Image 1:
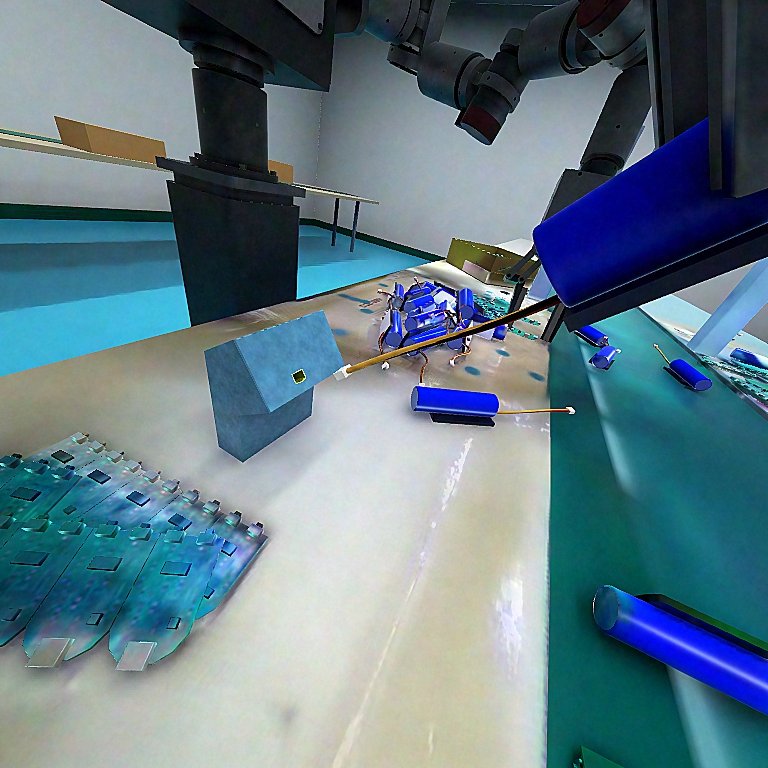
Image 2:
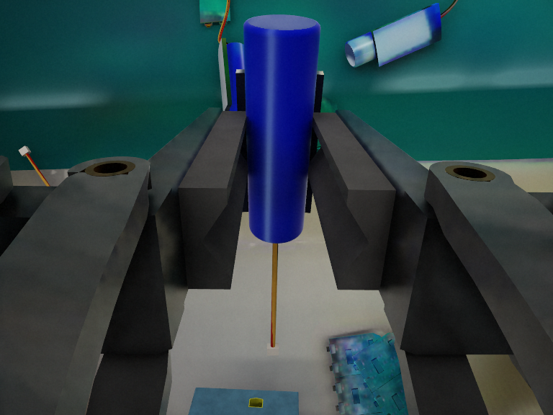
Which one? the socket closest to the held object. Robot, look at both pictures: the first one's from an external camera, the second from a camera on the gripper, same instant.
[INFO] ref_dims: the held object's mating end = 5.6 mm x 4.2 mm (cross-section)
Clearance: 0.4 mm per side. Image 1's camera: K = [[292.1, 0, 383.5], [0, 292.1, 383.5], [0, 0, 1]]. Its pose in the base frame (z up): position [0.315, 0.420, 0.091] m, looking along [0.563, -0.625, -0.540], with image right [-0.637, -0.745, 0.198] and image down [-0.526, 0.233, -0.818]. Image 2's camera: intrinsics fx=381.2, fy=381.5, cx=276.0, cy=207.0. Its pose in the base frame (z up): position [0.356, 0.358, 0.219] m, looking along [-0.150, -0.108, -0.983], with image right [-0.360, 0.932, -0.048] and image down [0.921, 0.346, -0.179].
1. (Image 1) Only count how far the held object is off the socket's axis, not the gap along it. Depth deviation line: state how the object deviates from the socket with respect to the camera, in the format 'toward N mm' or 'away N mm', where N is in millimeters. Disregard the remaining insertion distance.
toward 7.9 mm
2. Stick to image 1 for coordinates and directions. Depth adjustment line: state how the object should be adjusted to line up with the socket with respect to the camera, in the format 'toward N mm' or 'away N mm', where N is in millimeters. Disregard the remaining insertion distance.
away 7.9 mm
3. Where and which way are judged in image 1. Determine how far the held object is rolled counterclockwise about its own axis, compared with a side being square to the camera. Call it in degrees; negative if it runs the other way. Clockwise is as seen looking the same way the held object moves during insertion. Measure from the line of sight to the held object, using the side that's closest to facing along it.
7
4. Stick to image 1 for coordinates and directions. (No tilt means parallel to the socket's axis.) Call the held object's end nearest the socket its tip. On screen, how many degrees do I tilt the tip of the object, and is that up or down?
13°, up
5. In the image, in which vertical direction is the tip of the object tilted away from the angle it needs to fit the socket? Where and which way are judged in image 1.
Down
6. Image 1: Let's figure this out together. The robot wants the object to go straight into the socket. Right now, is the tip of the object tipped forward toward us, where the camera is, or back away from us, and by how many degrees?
Back away from us, 4 degrees.
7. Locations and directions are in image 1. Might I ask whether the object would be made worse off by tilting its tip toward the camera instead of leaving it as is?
No
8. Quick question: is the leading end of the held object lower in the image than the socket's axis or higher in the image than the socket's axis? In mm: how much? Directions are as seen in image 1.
lower, 2.2 mm
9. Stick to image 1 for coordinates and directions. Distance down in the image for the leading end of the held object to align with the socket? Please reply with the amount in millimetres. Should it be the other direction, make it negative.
-2.2
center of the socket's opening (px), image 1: (299, 376)
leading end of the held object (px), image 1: (339, 374)
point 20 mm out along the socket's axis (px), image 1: (327, 371)
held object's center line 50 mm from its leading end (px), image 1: (445, 317)
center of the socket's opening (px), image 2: (256, 402)
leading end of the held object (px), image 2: (272, 352)
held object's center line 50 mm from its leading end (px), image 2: (274, 281)
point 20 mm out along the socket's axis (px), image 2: (255, 374)
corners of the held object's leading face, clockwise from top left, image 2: (266, 349), (278, 348), (278, 355), (266, 355)
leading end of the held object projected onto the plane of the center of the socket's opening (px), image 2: (271, 403)
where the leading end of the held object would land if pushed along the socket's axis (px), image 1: (286, 383)
